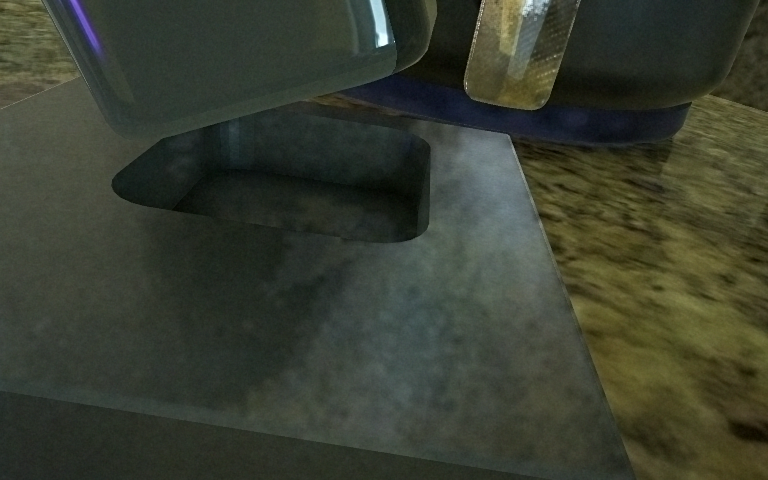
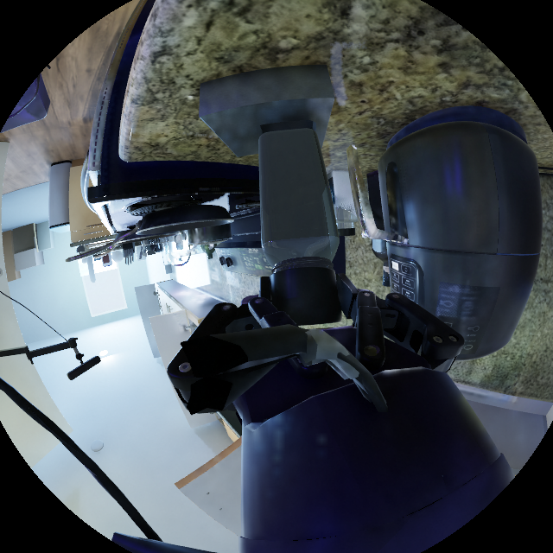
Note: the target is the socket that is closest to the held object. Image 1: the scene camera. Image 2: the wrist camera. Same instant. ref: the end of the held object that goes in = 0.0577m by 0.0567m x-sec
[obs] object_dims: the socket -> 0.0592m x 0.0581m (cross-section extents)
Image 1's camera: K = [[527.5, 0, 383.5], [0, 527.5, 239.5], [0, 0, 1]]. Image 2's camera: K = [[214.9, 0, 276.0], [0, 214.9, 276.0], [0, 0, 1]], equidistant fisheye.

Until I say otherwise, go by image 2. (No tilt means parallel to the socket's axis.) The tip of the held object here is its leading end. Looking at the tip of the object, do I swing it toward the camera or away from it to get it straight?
Toward

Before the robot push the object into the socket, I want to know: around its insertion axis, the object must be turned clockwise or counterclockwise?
Counterclockwise

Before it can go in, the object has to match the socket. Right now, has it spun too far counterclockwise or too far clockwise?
clockwise
